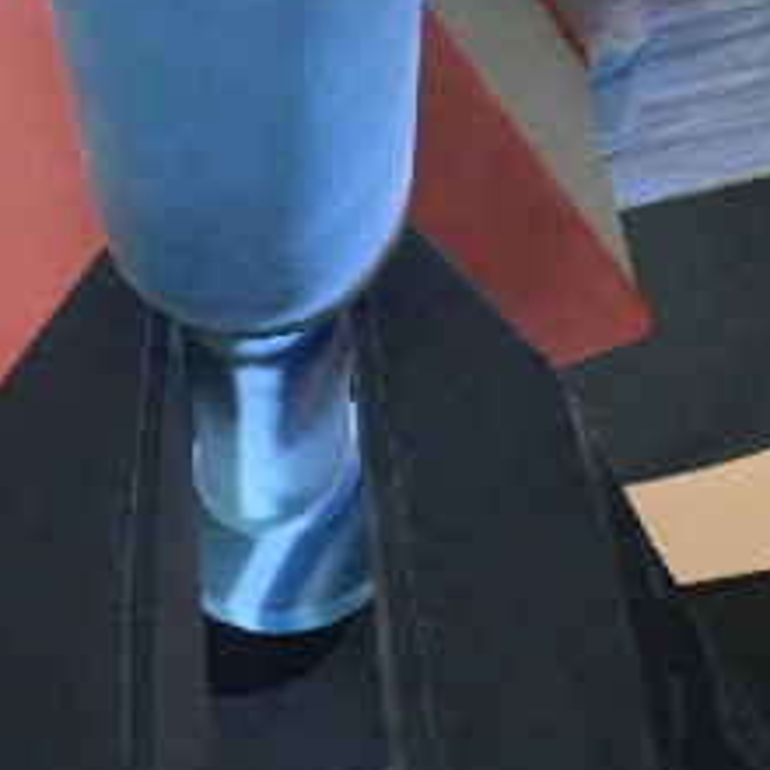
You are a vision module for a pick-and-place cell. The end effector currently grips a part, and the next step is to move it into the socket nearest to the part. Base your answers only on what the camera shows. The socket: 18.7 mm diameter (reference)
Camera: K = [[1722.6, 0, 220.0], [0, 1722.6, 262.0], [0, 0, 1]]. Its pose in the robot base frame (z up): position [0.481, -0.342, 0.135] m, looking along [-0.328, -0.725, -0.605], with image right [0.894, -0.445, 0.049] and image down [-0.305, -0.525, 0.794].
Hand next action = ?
Swing the part's tail end 6 degrees toward the bottom of the picture, pivoting on its leading end. Move the part 3.3 mm to the left and 2.6 mm toward the bottom of the picture. Then guide it straight in.
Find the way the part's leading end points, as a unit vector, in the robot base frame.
[-0.39, -0.91, -0.13]
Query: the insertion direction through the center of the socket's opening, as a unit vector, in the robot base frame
[-0.37, -0.90, -0.24]
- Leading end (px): [279, 505]
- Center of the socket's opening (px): [230, 553]
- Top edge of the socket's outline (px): [230, 418]
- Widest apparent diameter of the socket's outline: 283 px
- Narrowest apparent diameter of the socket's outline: 275 px
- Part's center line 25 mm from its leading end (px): [269, 332]
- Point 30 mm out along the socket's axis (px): [198, 412]
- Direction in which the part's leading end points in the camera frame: [0.05, 0.49, 0.87]
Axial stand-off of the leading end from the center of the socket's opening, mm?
Can't tell exactly when looking along the axis: roughly 0 to 12 mm. A look from the side would settle it.
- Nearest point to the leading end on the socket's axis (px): [228, 545]
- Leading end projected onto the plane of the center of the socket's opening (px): [280, 514]
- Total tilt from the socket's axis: 6 degrees
